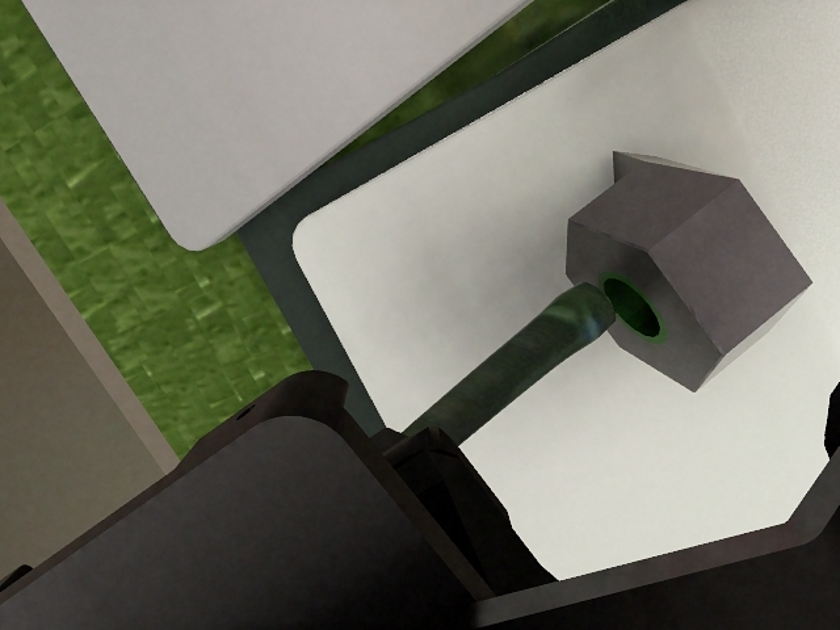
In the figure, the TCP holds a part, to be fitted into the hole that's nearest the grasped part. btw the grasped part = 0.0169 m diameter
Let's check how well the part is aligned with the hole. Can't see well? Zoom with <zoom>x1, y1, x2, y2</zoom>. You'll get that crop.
<zoom>370, 220, 680, 530</zoom>
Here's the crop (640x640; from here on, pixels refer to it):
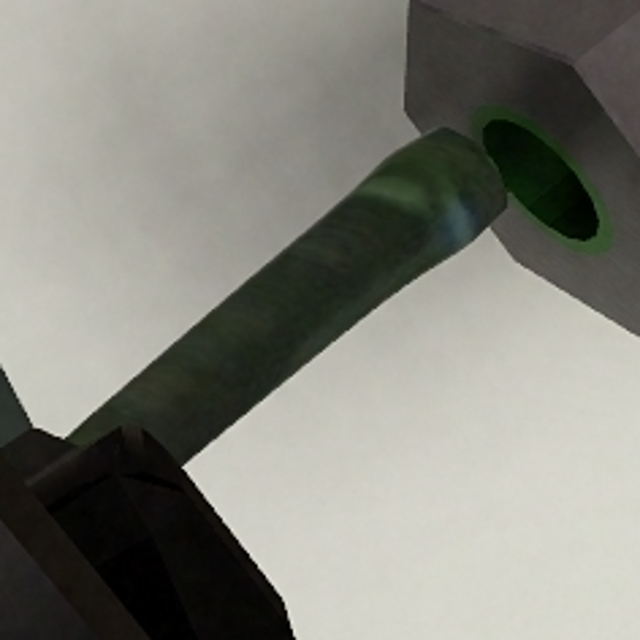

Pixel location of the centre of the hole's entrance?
[538, 180]

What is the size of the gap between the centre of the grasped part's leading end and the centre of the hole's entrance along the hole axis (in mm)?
3.7

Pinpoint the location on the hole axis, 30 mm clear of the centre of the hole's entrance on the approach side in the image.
[375, 309]

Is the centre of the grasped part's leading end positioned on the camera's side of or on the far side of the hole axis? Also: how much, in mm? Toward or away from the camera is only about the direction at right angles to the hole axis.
2.3 mm to the far side

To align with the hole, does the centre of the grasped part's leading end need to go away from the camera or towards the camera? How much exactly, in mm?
2.3 mm towards

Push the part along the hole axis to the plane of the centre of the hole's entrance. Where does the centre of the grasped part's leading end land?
[497, 144]

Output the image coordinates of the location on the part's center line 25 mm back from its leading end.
[346, 266]

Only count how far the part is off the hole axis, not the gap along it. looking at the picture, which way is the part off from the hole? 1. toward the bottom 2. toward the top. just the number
2

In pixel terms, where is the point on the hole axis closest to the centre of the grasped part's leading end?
[518, 196]

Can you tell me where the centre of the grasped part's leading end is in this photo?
[478, 159]

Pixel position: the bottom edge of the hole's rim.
[591, 240]

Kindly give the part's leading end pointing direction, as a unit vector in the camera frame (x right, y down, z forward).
[0.79, -0.61, 0.09]

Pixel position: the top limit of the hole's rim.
[486, 122]
